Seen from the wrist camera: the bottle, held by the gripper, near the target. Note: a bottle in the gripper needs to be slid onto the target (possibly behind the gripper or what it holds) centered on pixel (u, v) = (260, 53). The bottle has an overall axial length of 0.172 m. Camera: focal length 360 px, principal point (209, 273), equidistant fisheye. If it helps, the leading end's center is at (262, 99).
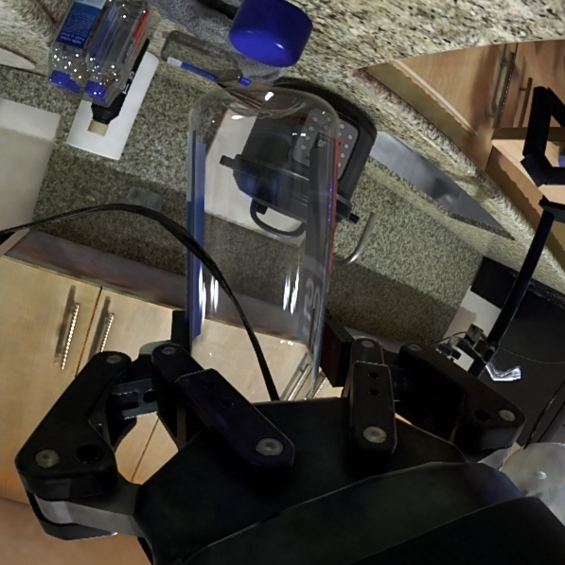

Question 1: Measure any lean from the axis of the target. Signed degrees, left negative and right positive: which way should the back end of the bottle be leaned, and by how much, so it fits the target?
-21°
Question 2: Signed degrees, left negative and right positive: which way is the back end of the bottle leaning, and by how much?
+21°
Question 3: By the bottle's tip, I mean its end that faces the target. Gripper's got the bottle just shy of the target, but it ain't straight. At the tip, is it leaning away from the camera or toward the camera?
Away
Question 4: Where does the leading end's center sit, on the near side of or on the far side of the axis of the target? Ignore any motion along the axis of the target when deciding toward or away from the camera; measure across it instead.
Far side
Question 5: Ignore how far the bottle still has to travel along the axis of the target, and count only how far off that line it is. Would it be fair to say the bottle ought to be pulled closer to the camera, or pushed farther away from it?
pulled
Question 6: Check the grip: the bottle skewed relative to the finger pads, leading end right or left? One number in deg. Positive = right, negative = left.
0
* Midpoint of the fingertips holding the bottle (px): (249, 324)
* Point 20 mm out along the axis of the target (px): (242, 95)
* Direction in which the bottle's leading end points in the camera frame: [0.02, -0.97, -0.24]
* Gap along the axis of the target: 15.2 mm
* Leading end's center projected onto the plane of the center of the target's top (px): (274, 70)
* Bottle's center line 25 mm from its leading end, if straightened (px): (240, 151)
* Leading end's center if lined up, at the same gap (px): (246, 85)
